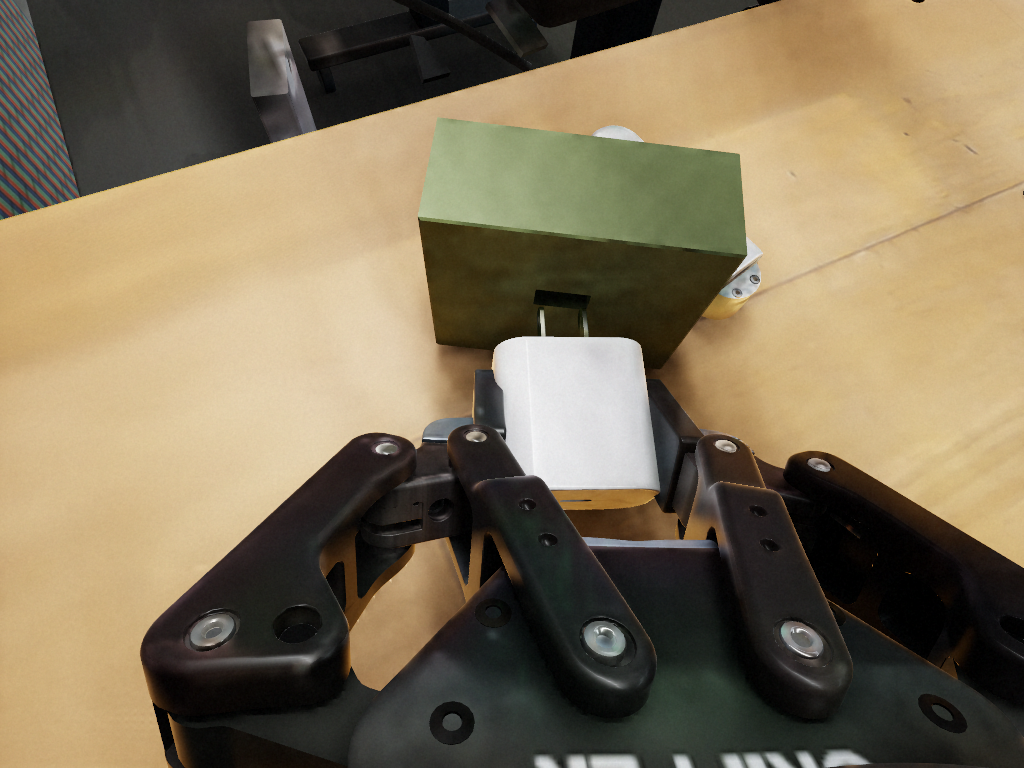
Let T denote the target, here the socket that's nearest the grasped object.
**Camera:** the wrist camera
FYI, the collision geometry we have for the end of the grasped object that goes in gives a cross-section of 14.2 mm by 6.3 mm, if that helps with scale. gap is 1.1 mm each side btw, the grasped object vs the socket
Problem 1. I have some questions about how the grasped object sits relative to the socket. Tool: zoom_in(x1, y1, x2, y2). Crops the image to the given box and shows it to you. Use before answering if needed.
zoom_in(450, 280, 660, 490)
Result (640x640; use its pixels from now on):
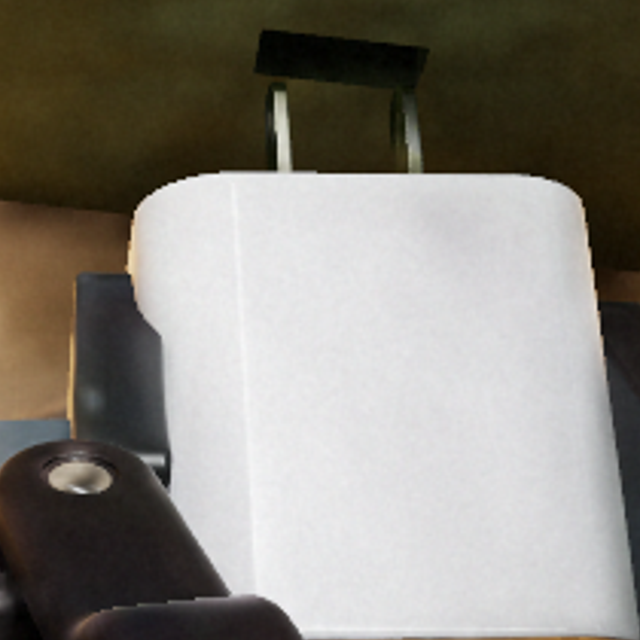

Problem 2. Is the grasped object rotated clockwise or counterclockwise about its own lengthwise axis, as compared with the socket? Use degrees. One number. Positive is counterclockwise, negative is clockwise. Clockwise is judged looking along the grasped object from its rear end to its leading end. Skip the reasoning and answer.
-1

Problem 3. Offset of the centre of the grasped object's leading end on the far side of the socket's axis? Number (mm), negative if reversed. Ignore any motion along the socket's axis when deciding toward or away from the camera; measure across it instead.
3

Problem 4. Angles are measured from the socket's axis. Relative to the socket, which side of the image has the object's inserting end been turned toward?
Left

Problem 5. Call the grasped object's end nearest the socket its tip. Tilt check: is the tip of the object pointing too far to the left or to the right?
left

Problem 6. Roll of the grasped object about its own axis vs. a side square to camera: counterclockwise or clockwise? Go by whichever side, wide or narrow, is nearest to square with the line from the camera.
clockwise
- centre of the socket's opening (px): [340, 61]
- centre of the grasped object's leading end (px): [338, 91]
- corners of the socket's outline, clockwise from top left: [261, 28], [430, 48], [414, 92], [253, 73]
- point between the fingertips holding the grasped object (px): [344, 371]
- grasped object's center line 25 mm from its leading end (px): [356, 323]
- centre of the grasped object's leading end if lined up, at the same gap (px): [339, 74]
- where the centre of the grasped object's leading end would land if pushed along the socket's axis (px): [339, 77]
